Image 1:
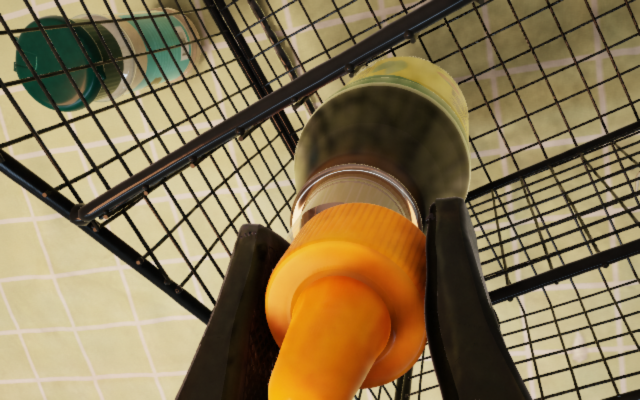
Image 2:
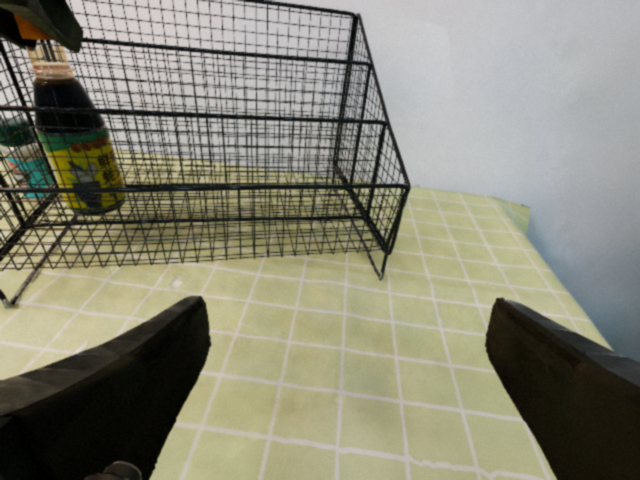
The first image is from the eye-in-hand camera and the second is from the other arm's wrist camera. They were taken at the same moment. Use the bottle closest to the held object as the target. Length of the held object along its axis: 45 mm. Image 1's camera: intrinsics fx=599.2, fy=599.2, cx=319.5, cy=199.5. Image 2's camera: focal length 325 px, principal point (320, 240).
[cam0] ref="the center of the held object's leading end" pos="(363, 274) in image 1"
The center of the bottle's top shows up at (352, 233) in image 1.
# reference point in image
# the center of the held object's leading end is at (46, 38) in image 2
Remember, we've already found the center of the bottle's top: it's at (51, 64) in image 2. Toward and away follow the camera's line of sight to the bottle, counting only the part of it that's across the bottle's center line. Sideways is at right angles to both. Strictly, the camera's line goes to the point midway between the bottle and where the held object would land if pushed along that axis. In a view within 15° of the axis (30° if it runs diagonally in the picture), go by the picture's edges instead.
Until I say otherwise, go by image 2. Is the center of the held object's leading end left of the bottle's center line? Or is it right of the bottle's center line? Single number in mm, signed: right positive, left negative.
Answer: 3.0

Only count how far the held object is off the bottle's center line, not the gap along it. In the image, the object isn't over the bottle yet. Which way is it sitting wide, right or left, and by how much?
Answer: Right, 3.0 mm

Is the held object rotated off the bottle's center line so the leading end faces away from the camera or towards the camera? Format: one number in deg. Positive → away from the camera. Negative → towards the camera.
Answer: -3

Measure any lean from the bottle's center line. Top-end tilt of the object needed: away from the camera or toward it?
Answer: The top end needs tilting 3° toward the camera.

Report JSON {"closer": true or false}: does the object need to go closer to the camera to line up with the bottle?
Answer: {"closer": false}

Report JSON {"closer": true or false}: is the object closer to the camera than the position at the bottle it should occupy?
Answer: {"closer": true}
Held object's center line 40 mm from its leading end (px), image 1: (307, 394)
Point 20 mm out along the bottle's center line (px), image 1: (336, 270)
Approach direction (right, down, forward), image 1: [0.22, -0.32, 0.92]
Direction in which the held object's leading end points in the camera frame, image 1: [0.27, -0.31, 0.91]
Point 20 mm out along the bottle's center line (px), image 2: (41, 37)
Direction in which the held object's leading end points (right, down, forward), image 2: [-0.05, 0.82, 0.57]
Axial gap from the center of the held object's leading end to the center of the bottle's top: 19.9 mm
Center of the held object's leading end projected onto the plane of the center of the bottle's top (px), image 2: (55, 65)
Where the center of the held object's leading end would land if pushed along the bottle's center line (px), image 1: (376, 237)
